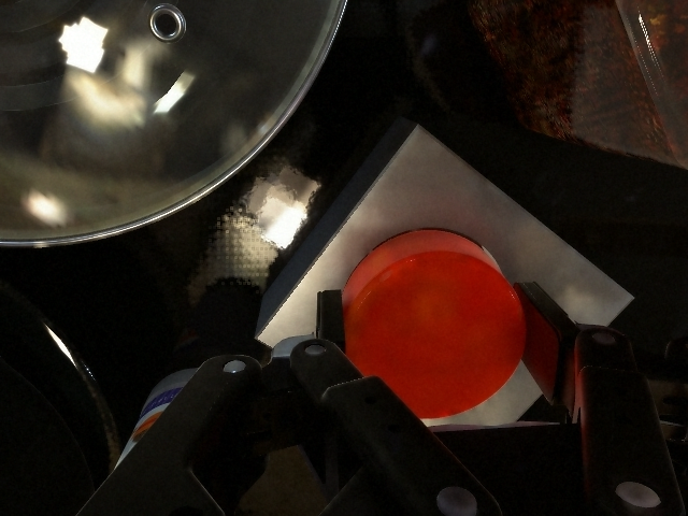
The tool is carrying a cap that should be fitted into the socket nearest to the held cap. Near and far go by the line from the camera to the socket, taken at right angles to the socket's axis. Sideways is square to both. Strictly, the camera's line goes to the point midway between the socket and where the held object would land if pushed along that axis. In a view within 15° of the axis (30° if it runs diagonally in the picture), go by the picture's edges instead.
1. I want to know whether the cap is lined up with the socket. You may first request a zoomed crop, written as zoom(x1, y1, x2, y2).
zoom(240, 156, 600, 516)
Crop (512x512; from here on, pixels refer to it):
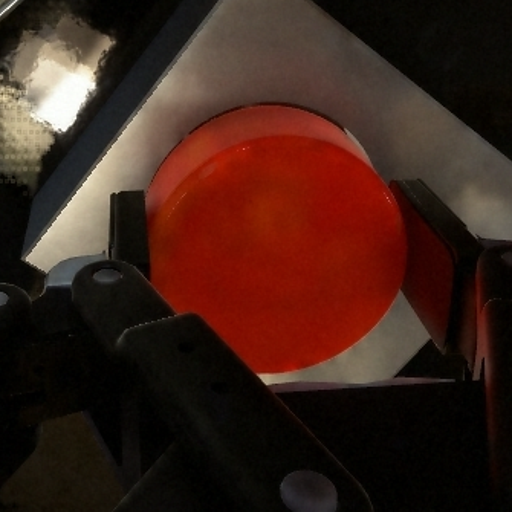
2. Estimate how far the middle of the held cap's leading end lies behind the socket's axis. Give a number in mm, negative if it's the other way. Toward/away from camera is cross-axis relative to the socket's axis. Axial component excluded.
-0.6
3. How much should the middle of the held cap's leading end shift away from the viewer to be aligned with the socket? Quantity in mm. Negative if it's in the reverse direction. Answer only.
0.6
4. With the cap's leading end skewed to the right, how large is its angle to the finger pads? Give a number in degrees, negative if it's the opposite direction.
0
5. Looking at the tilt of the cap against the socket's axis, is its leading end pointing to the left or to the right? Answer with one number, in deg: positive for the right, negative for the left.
2
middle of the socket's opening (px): (260, 218)
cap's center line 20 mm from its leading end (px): (274, 260)
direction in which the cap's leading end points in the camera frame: [-0.03, -0.32, 0.95]
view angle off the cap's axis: 26°
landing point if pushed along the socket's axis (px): (257, 217)
